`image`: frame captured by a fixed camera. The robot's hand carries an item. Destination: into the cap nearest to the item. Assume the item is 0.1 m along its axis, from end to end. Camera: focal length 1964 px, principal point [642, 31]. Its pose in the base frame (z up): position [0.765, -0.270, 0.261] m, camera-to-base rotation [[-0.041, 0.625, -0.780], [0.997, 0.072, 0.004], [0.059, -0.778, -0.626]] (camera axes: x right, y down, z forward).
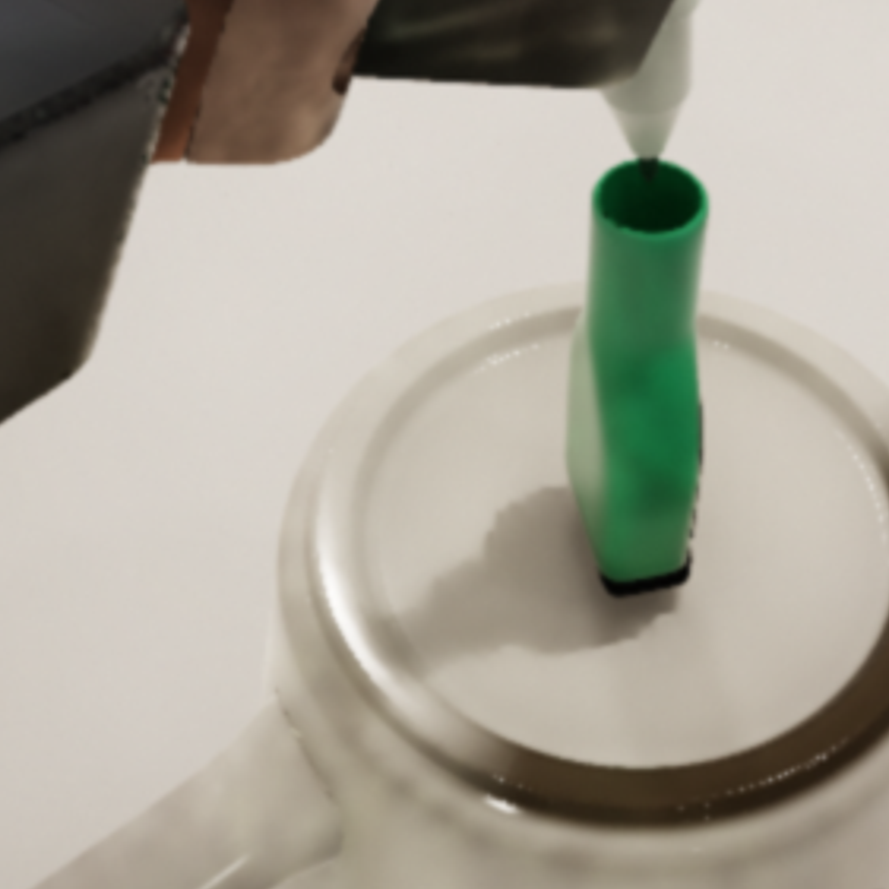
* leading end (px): [649, 183]
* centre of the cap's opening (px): [650, 196]
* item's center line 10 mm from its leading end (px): [646, 109]
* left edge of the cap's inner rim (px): [598, 192]
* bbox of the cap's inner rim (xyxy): [598, 161, 701, 233]
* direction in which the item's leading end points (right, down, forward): [0.03, 0.69, 0.72]
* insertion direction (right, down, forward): [-0.06, 0.78, 0.63]
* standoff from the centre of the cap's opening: 1.4 mm
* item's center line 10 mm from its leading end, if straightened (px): [656, 99]
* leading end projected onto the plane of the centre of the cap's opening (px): [648, 194]
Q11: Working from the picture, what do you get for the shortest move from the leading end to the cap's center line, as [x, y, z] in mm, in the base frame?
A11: [0.3, 0.2, 0.0]
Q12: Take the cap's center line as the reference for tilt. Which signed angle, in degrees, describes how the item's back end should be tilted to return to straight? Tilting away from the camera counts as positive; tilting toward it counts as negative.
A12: +7.6°
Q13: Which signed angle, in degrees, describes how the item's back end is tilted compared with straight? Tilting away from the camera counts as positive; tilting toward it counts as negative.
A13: -7.6°
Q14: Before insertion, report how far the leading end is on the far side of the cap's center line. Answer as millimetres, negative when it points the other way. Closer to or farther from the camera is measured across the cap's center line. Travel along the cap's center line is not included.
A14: +0.2
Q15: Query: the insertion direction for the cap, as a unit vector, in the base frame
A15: [0.00, 0.00, -1.00]
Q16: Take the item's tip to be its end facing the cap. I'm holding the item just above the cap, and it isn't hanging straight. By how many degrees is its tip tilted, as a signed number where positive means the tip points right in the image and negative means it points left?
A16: 4.4°
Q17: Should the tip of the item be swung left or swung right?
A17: It should be swung left.
